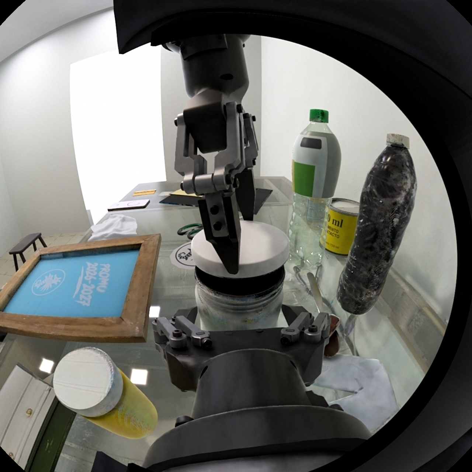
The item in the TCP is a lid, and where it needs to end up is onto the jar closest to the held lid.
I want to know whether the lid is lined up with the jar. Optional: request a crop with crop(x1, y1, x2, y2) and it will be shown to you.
crop(130, 150, 320, 340)
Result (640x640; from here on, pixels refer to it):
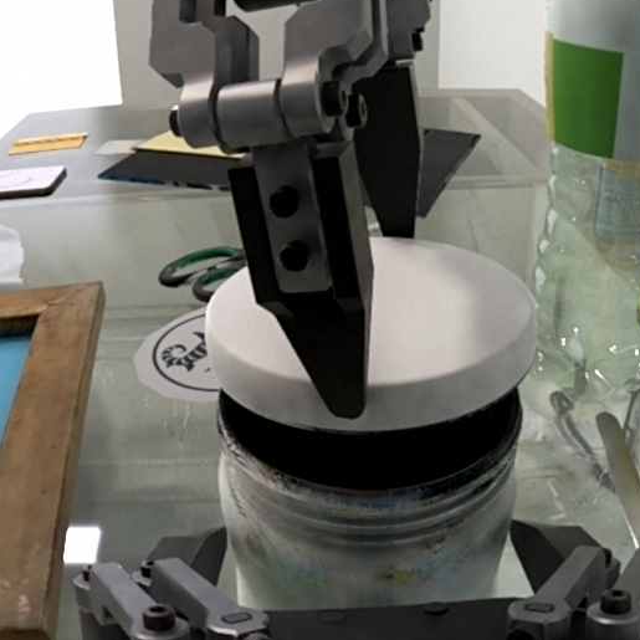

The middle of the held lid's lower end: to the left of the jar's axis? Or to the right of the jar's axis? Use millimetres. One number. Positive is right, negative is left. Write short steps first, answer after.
Leading end at (371, 337), jar at (369, 387)
Gap along the axis ≈ 16.1 mm
Pushed straight on, it lands at (370, 386)
Its miss has a component of 1.6 px right
Scale that way ≈ 3.58 px/mm
Offset = 1.6 / 3.58 = 0.4 mm
So: 0.4

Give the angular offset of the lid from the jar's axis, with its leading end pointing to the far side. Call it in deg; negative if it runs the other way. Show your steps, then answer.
If it were straight, the lid would be seen about 58° from end-on
It's seen about 61° from end-on
Its upper end leans 61 - 58 = 3° to the far side, so its leading end points to the near side
So: -3

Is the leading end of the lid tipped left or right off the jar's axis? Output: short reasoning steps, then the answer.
Leading end at (371, 337)
10 mm back along its center line: (370, 304)
If it were straight, that would be at (371, 305)
The difference has a component of 1.2 px left
At about 3.82 px/mm, that's 1.2 / 3.82 = 0.3 mm
Its upper end leans asin(0.3 / 10) = 2° that way, so its leading end points right
So: Right
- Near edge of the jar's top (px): (368, 494)
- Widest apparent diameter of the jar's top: 304 px
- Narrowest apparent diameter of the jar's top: 182 px
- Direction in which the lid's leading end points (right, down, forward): [0.03, 0.90, 0.43]
